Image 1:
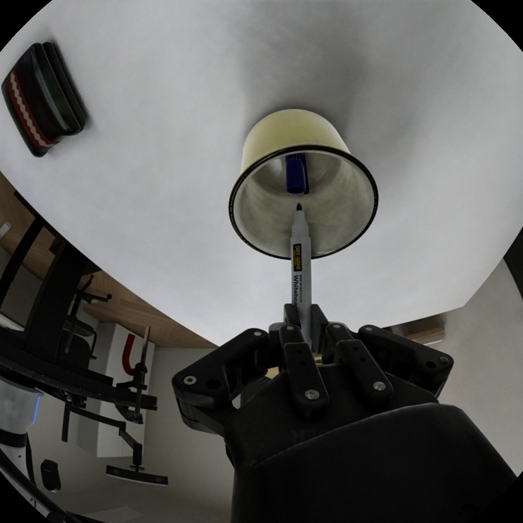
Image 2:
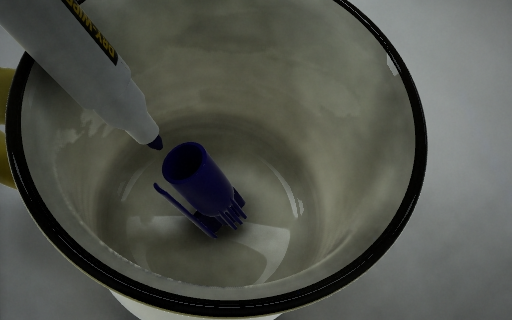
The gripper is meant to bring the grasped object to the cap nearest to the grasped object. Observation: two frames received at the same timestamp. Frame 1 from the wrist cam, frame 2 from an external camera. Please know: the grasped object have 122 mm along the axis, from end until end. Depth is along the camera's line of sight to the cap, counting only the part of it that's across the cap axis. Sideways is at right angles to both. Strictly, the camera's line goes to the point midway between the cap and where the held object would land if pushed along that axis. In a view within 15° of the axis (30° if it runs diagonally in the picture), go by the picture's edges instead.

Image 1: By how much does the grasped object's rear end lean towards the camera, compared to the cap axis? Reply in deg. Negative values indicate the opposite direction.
1
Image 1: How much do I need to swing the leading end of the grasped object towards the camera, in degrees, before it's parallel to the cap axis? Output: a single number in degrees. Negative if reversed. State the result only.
1
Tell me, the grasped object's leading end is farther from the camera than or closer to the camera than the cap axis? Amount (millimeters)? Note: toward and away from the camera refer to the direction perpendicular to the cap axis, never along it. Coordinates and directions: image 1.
Farther, 1.7 mm
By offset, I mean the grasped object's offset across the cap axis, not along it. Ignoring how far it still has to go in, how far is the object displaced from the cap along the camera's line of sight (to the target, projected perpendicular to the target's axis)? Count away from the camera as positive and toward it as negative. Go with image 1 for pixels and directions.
+1.7 mm
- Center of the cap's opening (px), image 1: [296, 190]
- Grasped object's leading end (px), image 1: [298, 203]
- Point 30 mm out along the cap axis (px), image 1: [298, 226]
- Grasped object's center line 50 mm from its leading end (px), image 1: [301, 266]
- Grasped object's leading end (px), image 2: [160, 148]
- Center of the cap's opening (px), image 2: [183, 162]
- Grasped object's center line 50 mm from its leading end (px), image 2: [44, 18]
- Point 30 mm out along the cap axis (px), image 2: [130, 102]
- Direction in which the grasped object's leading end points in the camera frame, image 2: [0.33, 0.53, 0.78]
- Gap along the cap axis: 10.5 mm
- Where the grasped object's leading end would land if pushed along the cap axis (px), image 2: [177, 166]
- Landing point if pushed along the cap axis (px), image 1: [298, 191]
